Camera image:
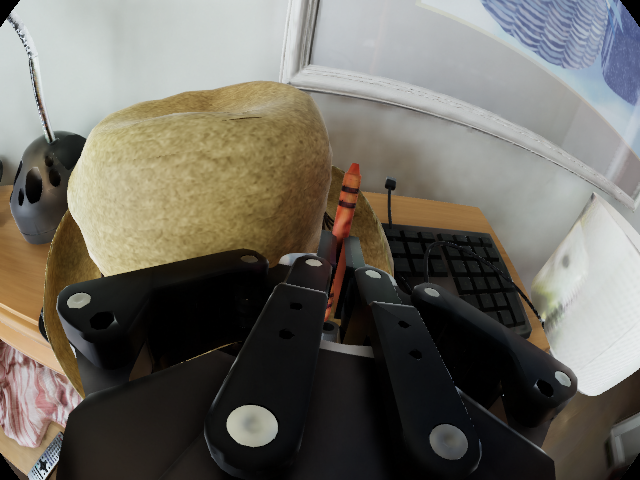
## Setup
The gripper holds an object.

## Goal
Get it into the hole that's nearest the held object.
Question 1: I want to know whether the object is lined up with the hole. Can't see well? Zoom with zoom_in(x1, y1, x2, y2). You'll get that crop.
zoom_in(270, 280, 370, 380)
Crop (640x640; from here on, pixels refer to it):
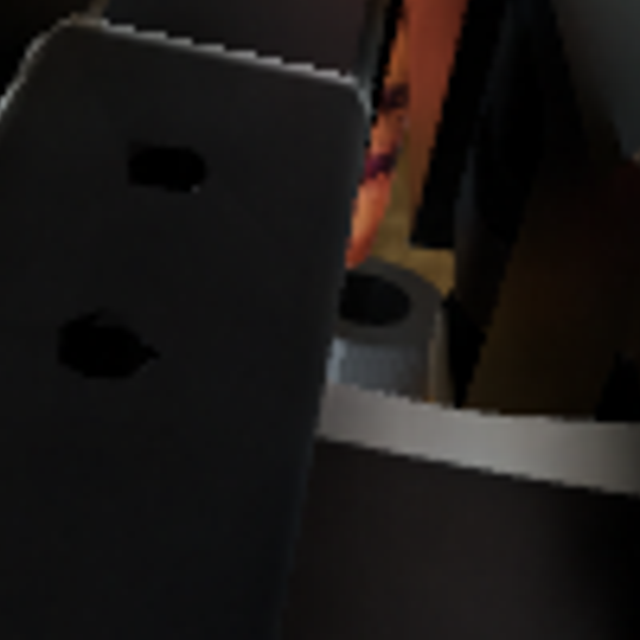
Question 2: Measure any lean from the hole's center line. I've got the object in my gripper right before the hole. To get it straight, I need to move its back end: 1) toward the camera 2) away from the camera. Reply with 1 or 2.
2
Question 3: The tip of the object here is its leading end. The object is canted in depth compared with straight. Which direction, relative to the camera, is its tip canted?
Away from the camera
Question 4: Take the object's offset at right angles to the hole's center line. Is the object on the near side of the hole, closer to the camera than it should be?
Yes
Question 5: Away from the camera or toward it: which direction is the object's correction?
Away from the camera.
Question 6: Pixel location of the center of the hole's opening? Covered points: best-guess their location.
(362, 297)
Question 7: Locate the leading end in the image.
(328, 243)
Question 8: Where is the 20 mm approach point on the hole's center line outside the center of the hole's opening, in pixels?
(409, 96)
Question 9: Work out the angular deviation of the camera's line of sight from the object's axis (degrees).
54 degrees
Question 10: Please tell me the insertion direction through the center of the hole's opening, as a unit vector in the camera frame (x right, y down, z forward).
[-0.19, 0.96, 0.20]
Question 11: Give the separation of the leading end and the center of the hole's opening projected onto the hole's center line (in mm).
8.2 mm
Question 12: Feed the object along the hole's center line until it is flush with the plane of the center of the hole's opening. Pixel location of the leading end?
(310, 326)
